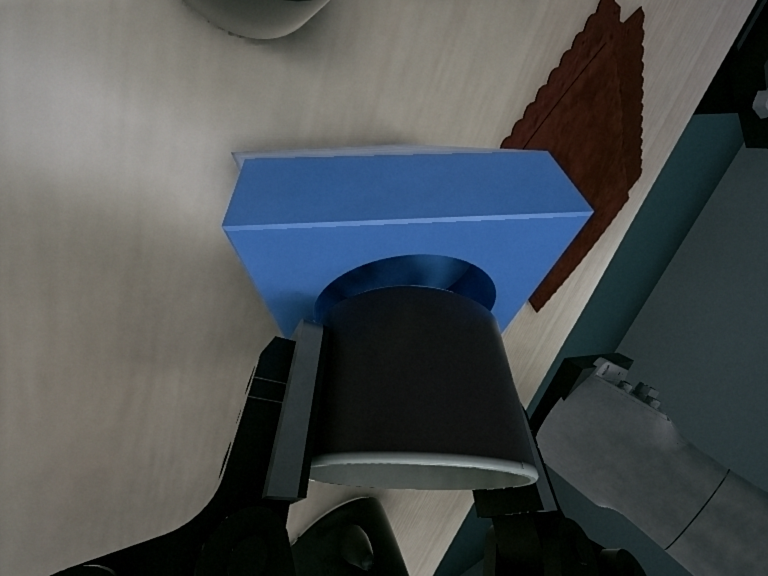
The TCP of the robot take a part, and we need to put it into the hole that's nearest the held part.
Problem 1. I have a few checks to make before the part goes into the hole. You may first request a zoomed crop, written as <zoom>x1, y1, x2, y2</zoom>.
<zoom>190, 140, 610, 560</zoom>
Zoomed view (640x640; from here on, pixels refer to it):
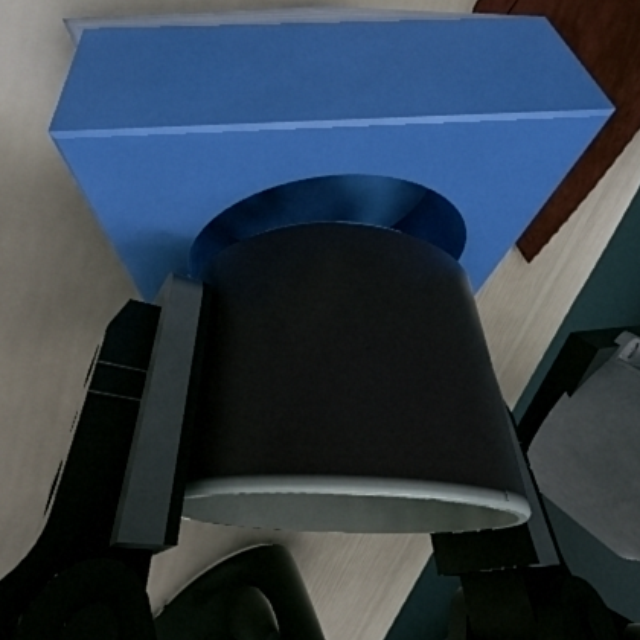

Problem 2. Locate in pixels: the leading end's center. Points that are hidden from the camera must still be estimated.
[329, 296]

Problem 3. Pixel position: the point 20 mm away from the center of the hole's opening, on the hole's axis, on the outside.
[340, 353]

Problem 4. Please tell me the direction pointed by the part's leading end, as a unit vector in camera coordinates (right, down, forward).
[0.03, -0.79, 0.61]

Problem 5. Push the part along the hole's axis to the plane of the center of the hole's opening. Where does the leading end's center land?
[325, 267]

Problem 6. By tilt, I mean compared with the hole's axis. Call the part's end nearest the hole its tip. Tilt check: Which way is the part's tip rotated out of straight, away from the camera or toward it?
The tip is rotated 3° away from the camera.

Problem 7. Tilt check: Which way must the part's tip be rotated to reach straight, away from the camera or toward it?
The tip must be rotated 3° toward the camera.

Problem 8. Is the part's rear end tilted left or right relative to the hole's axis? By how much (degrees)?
Left, 7°

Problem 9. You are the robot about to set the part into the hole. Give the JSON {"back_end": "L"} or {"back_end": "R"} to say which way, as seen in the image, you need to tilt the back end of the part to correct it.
{"back_end": "R"}

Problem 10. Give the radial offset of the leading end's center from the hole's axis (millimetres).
0.5 mm
